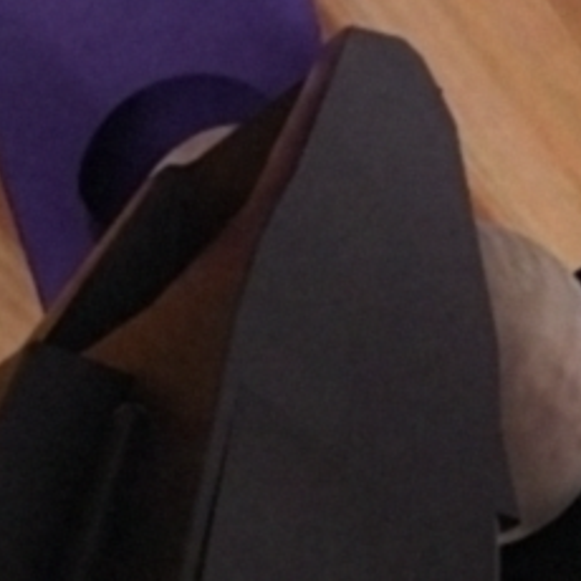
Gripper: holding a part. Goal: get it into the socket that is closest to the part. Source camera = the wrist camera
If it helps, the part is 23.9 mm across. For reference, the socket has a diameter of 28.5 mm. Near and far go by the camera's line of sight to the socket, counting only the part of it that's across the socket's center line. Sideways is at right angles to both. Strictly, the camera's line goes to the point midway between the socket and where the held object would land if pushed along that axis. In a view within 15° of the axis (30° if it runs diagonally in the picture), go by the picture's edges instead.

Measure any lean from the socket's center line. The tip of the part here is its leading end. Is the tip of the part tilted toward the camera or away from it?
away
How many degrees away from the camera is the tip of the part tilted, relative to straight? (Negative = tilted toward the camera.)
10°
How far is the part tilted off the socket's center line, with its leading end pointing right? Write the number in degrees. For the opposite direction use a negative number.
-10
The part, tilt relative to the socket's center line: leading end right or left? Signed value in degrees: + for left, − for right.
10
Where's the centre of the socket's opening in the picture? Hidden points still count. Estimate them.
(193, 180)
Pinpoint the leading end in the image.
(234, 231)
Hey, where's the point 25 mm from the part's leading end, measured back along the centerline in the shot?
(318, 284)
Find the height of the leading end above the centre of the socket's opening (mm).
18.1
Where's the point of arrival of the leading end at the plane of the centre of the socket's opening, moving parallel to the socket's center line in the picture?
(205, 170)
